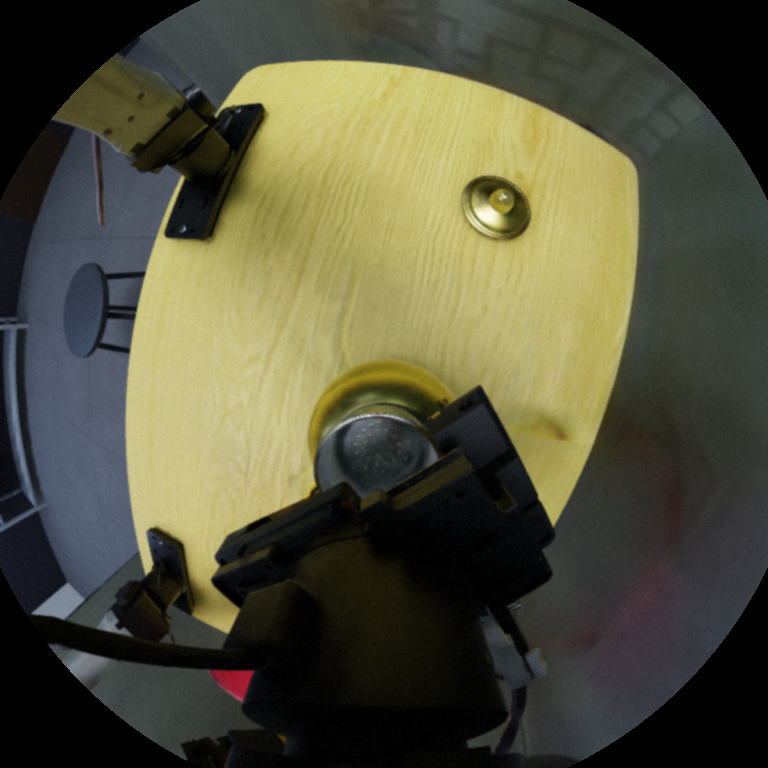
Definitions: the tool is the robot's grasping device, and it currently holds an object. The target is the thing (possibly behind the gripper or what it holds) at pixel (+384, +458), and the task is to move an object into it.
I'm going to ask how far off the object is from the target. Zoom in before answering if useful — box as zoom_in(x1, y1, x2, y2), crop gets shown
zoom_in(290, 360, 480, 550)
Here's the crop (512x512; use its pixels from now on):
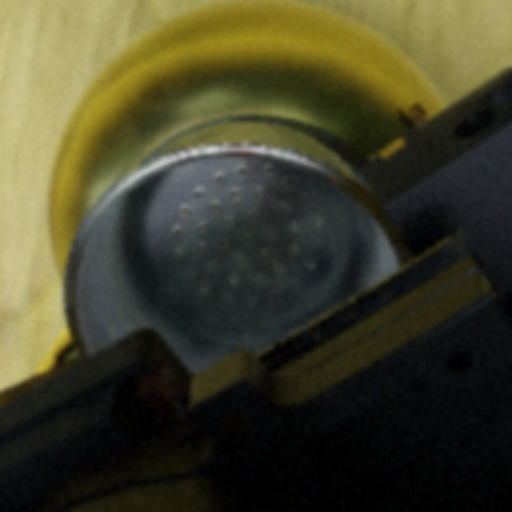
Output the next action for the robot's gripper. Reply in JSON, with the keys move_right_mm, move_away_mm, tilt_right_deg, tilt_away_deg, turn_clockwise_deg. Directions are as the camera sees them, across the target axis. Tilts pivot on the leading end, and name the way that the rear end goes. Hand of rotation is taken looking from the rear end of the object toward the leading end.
{"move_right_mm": 3.0, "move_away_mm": 7.1, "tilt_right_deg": 0, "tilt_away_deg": 0, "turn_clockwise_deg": 0}
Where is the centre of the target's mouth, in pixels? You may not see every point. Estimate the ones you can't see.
(255, 264)
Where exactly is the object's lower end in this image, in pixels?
(246, 240)
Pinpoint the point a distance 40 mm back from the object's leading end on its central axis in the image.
(239, 307)
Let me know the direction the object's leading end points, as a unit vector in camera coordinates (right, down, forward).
[0.03, -0.14, 0.99]
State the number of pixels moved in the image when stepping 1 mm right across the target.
3.8
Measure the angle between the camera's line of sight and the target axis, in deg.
22.6°
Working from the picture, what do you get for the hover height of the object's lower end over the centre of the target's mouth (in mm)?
1.7 mm
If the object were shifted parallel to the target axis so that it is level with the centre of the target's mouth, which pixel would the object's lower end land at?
(247, 237)
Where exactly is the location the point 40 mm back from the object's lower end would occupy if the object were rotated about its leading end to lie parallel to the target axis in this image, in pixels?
(238, 306)
